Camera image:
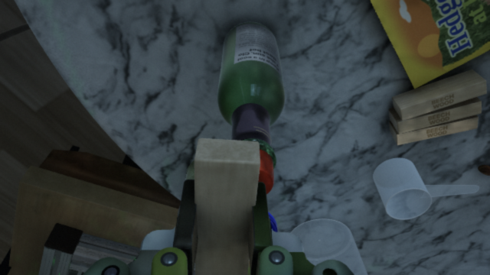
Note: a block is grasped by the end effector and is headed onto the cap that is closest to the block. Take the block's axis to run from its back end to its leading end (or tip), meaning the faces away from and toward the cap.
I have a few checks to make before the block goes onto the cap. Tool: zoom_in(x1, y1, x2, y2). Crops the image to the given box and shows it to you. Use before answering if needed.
zoom_in(120, 65, 330, 275)
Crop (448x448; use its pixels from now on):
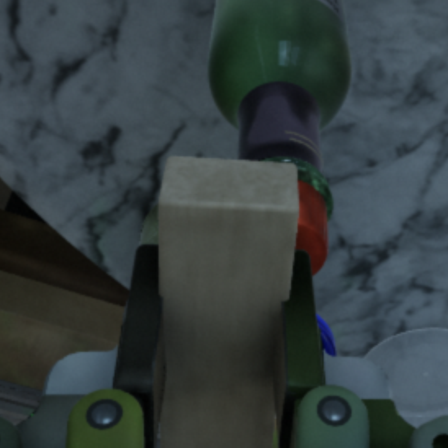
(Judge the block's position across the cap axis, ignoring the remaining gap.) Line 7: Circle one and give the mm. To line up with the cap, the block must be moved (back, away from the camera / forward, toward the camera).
Back, away from the camera, 7.8 mm
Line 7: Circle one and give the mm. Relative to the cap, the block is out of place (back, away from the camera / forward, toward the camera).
Forward, toward the camera, 7.8 mm
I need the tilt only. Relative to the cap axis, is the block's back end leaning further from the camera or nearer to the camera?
Nearer
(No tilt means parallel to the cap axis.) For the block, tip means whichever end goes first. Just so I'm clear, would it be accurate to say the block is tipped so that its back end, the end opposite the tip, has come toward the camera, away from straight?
Yes
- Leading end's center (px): (224, 298)
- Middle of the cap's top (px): (282, 254)
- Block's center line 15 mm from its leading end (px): (222, 350)
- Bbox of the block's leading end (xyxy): [166, 153, 297, 411]
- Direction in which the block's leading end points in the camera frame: [-0.02, -0.56, 0.83]
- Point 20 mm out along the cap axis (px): (283, 315)
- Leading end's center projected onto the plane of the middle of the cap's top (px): (228, 229)
